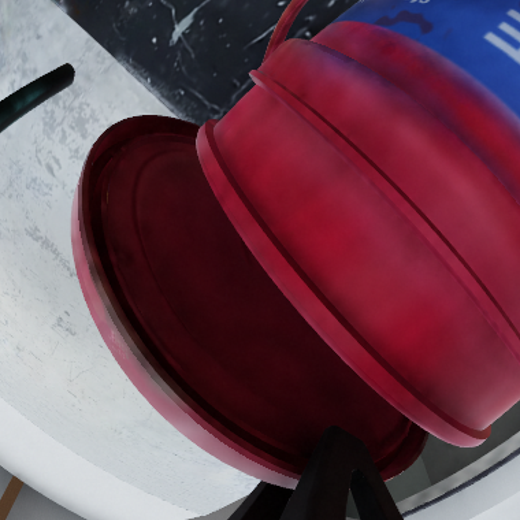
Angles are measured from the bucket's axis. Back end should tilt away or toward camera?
toward
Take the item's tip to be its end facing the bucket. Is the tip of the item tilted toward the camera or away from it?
toward
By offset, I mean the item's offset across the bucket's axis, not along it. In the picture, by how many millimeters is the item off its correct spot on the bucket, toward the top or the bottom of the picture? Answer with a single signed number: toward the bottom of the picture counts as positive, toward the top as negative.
-23.7 mm
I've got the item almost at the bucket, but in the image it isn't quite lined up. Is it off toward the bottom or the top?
top
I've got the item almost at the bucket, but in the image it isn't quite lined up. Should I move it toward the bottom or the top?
bottom
